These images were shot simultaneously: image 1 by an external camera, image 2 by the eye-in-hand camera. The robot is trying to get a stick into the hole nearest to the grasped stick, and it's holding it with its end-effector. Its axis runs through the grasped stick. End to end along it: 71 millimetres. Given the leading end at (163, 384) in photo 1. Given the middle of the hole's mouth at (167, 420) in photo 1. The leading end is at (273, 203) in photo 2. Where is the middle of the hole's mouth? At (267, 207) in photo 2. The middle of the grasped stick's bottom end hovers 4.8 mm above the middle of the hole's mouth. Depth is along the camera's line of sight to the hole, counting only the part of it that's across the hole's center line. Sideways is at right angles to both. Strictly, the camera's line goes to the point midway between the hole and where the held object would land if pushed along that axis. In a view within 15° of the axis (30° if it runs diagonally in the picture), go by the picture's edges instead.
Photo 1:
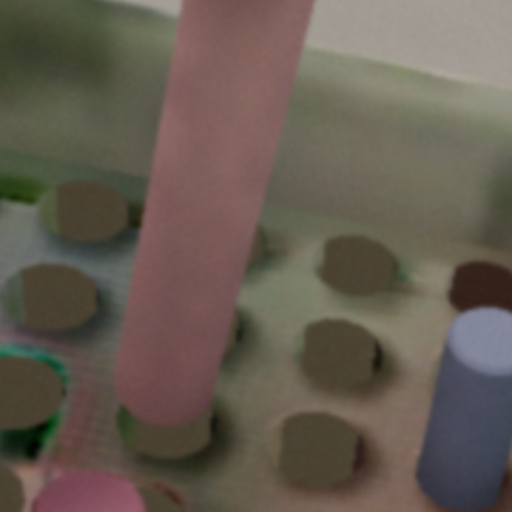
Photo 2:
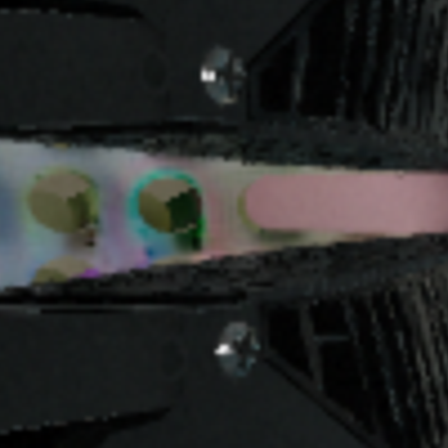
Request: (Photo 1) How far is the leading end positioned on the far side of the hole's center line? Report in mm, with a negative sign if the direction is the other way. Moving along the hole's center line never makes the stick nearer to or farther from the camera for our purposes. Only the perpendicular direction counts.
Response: 0.2
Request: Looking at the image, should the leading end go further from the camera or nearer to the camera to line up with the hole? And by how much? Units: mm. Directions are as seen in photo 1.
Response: 0.2 mm nearer
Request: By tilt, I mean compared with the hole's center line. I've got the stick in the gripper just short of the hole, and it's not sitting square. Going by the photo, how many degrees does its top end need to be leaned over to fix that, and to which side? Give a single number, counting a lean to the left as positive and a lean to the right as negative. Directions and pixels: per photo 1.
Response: 6°
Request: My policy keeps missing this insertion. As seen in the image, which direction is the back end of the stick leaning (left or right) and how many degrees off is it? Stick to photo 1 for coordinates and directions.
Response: Right, 6 degrees
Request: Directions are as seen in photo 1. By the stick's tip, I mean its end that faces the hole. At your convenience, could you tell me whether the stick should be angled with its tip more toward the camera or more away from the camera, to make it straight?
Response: Toward
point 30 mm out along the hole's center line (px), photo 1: (172, 168)
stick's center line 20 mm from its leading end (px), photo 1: (194, 246)
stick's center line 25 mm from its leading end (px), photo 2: (348, 203)
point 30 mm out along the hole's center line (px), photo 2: (327, 183)
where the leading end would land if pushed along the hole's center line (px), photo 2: (264, 206)
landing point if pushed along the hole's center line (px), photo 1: (163, 419)
